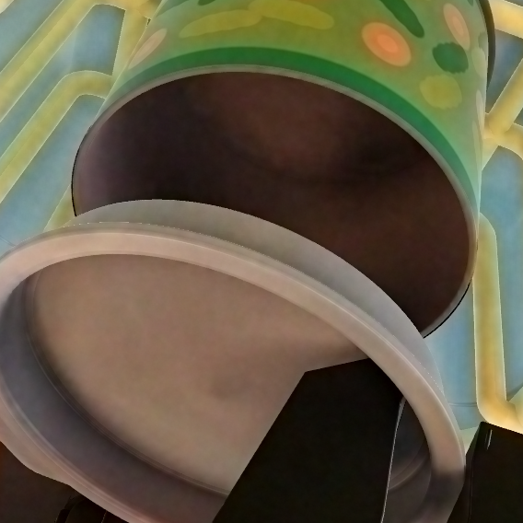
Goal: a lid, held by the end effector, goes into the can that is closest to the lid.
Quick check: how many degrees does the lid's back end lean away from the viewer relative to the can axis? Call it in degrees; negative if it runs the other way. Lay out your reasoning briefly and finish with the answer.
If it were straight, the lid would be seen about 54° from end-on
It's seen about 54° from end-on
Its back end leans 54 - 54 = 0°
=> 0
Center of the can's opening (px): [265, 237]
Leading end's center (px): [223, 367]
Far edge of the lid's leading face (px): [191, 473]
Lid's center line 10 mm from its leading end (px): [198, 426]
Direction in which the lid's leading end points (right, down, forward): [0.32, -0.63, 0.71]
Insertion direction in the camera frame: [0.24, -0.66, 0.71]
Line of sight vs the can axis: 46°
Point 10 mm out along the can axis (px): [251, 283]
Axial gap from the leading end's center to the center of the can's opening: 26.1 mm
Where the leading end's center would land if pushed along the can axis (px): [263, 235]
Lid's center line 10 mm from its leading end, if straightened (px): [204, 429]
